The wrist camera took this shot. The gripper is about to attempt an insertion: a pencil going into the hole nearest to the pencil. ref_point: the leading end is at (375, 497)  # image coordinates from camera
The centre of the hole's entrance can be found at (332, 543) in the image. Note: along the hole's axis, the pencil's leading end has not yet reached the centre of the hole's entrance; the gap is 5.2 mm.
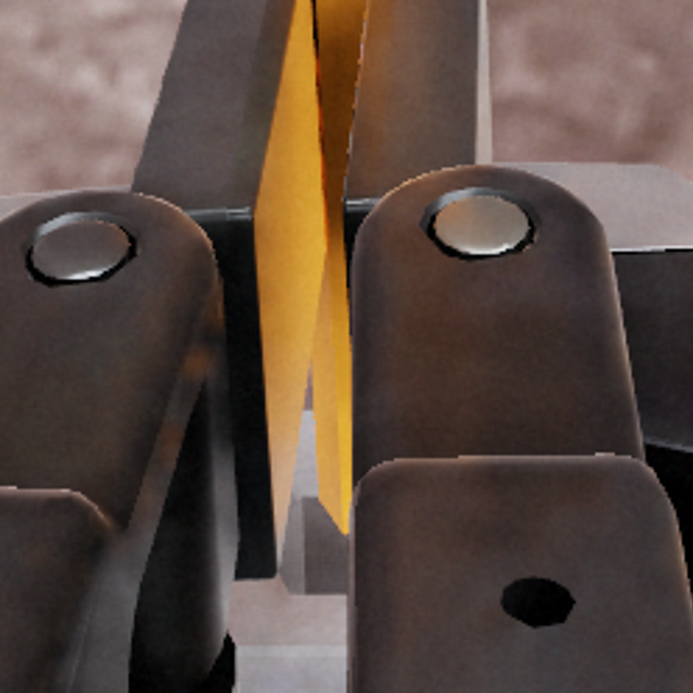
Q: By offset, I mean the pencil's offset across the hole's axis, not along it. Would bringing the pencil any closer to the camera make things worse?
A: Yes
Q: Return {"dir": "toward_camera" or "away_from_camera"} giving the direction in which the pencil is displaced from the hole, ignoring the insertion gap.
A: {"dir": "toward_camera"}
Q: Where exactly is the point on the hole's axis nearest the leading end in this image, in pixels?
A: (330, 479)
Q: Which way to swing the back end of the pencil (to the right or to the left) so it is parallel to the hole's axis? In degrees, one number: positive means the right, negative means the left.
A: 1
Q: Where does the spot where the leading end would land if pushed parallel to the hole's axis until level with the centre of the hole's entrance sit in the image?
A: (377, 561)
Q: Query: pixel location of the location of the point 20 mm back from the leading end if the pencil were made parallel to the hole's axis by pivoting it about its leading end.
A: (369, 241)
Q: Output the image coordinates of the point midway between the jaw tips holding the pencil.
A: (357, 45)
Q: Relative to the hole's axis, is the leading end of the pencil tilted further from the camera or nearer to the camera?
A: nearer
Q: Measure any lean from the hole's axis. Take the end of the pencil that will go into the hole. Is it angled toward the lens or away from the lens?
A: Toward the lens
